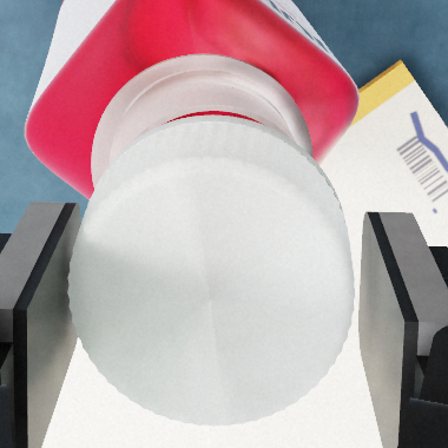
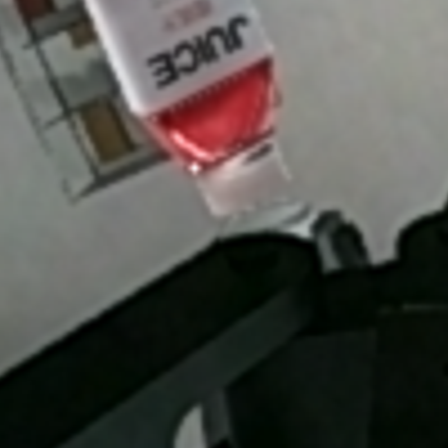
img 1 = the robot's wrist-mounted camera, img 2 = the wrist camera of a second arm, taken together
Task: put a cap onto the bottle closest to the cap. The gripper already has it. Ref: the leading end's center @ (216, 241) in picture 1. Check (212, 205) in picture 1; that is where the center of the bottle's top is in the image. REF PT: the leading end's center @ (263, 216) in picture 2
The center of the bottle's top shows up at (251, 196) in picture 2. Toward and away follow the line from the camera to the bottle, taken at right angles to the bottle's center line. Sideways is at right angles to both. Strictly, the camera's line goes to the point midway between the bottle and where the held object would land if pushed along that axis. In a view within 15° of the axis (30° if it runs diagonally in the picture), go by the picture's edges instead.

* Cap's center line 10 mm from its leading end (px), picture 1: (213, 270)
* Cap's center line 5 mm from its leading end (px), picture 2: (267, 227)

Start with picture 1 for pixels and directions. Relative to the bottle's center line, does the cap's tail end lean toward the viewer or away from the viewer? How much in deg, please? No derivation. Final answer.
2° toward

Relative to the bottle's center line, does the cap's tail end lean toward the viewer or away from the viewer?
Toward
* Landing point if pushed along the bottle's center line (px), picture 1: (210, 216)
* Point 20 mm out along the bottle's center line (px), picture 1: (224, 260)

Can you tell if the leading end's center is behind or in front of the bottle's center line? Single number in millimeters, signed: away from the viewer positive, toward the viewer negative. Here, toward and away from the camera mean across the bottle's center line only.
1.7

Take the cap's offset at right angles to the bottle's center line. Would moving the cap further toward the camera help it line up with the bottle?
Yes
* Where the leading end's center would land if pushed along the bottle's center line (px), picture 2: (252, 194)

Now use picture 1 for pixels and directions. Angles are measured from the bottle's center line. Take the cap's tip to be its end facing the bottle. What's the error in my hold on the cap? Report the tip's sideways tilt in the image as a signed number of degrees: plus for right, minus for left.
7°

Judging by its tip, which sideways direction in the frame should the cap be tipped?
Left

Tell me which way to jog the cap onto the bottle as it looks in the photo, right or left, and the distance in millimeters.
Right, 0.6 millimeters

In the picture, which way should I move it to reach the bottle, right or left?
right
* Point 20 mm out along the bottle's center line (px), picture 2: (273, 240)

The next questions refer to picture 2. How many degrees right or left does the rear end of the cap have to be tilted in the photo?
6° right.

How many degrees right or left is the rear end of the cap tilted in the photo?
6° left.
